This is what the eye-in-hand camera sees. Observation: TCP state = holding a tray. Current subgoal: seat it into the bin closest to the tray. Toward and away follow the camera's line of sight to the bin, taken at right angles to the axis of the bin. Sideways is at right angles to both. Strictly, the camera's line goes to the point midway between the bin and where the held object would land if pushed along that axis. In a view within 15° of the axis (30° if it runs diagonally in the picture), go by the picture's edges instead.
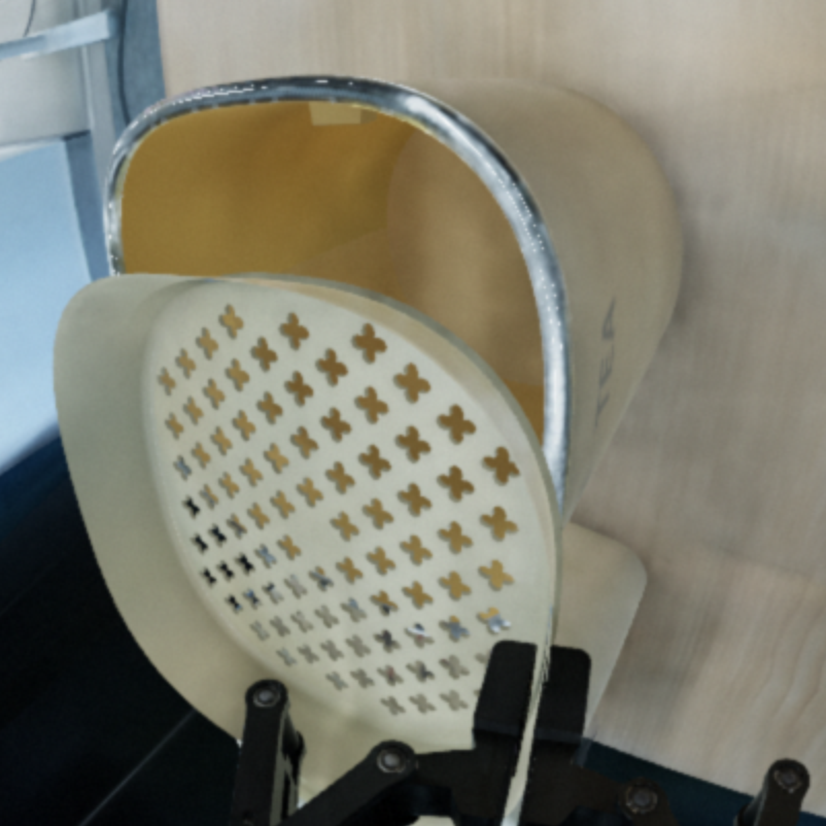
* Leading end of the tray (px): [319, 535]
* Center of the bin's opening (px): [282, 393]
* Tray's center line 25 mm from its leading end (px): [250, 592]
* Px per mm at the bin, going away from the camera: 2.4
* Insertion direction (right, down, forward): [0.48, -0.50, 0.72]
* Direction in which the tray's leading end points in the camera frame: [0.43, -0.39, 0.81]
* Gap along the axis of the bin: 13 mm
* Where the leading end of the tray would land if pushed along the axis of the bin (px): [352, 504]
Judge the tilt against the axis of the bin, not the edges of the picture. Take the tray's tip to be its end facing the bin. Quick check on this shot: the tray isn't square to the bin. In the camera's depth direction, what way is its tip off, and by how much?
Away from the camera, 8°
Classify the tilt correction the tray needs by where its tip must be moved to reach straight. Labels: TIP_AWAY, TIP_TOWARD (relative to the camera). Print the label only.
TIP_TOWARD
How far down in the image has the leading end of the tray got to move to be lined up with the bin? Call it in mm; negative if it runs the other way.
-32
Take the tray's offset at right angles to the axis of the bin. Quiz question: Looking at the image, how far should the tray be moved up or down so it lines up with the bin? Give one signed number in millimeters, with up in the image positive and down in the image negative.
+32 mm
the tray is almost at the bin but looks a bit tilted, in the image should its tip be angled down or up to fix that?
its tip should be angled up.
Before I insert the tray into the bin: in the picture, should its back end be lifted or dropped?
Dropped
